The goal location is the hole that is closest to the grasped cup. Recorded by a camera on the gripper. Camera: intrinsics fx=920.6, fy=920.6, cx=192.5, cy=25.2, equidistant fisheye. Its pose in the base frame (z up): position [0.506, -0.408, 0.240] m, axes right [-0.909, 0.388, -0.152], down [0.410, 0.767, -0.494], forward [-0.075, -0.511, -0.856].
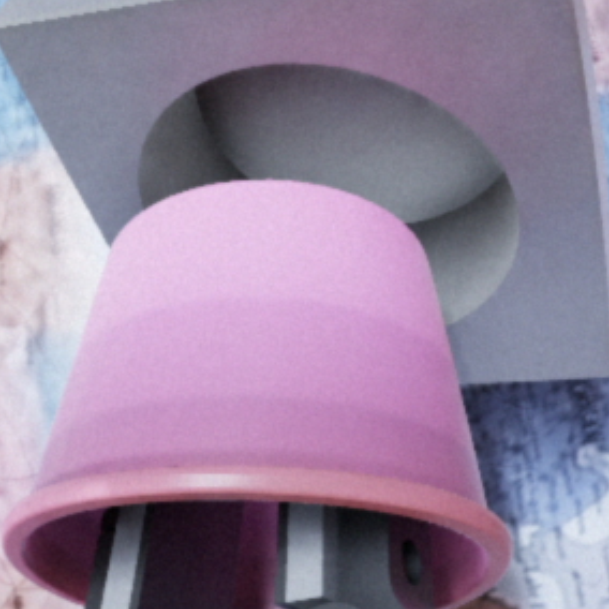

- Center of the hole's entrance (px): [322, 222]
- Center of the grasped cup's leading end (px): [267, 284]
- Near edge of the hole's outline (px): [369, 74]
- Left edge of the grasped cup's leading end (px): [105, 264]
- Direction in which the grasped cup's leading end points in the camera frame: [0.08, -0.63, 0.78]
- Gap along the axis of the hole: 7.2 mm
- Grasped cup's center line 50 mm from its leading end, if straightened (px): [175, 541]
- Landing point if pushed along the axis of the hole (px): [277, 254]
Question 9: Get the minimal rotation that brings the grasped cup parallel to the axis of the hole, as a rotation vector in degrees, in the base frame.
[7, 2, -12]
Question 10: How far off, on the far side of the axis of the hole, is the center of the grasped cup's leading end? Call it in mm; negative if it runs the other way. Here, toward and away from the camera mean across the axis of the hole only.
11.5
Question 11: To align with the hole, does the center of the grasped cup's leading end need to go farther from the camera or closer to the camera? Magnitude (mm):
Closer, 11.5 mm
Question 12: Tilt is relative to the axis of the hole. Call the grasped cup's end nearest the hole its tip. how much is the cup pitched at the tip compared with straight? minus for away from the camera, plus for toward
+2°
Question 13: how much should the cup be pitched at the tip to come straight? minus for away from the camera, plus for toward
-2°
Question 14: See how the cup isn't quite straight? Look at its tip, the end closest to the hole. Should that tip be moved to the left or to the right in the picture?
Right
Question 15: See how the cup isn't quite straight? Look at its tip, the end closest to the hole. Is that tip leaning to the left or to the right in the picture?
Left
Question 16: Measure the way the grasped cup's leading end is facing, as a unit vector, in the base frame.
[-0.39, -0.85, -0.37]
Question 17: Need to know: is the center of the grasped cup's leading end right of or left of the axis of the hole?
Left
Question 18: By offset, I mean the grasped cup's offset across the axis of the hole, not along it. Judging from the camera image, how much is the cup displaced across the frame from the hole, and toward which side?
5.8 mm toward the left
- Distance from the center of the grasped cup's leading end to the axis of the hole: 12.9 mm
